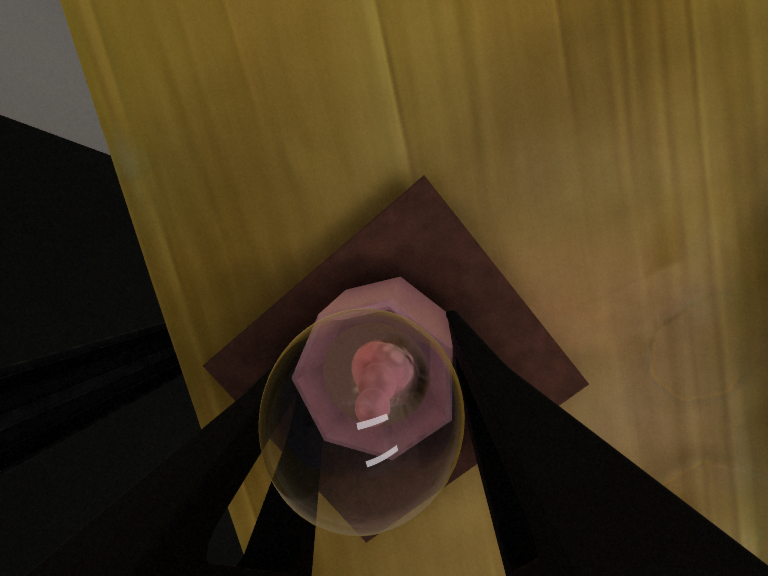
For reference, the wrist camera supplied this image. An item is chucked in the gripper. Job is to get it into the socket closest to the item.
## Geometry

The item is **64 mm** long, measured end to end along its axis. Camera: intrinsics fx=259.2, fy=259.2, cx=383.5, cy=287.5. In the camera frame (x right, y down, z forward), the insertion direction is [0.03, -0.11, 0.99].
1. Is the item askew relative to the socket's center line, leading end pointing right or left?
Right
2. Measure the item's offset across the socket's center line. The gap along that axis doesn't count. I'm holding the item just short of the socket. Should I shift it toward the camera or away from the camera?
I should shift it away from the camera.
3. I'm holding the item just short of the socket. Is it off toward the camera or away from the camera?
It's off toward the camera.
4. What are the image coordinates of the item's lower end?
(387, 338)
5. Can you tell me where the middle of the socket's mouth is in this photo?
(385, 342)
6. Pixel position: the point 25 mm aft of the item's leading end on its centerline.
(377, 364)
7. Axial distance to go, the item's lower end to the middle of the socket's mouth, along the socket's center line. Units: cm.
0.24 cm
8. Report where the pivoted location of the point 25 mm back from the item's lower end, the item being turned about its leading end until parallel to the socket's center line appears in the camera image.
(385, 365)
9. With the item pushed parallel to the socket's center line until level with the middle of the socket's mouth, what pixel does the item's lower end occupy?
(387, 336)
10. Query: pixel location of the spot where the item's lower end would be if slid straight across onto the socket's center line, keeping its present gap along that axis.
(384, 344)
